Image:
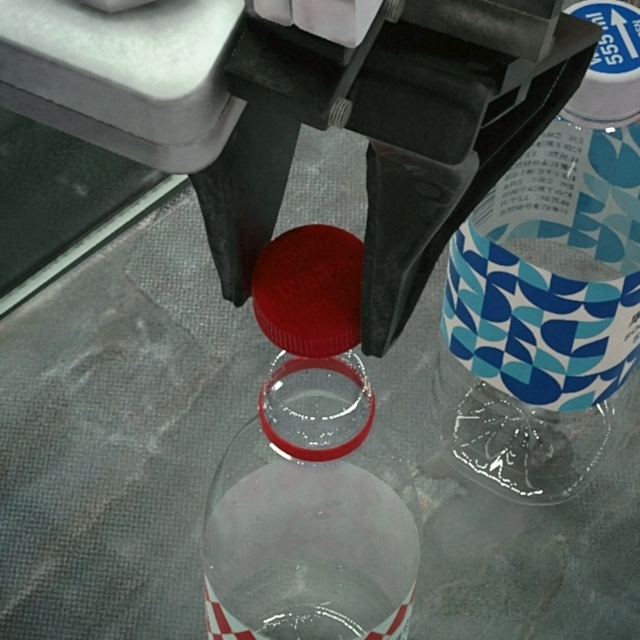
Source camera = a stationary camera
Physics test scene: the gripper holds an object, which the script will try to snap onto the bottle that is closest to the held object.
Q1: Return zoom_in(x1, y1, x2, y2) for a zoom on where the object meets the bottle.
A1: zoom_in(160, 210, 430, 480)
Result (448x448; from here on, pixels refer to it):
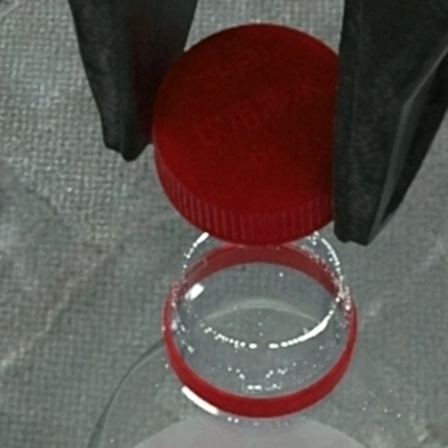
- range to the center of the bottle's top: 44.8 cm
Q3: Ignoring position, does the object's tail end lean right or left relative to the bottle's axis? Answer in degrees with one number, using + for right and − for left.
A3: -3.7
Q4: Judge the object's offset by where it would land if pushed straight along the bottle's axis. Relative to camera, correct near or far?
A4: Far
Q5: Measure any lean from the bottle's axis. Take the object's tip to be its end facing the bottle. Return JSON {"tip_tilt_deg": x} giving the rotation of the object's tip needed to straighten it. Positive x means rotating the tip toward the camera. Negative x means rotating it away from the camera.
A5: {"tip_tilt_deg": 8.9}
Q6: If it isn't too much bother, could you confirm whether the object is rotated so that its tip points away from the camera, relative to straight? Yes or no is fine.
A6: Yes
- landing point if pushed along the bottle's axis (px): (256, 287)
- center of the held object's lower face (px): (261, 149)
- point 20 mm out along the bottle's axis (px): (265, 199)
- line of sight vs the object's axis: 26.7°
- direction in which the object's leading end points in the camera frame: [0.05, 0.44, 0.90]
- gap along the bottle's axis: 33.9 mm
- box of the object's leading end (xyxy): [155, 55, 368, 246]
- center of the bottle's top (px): (262, 279)
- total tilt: 9.6°
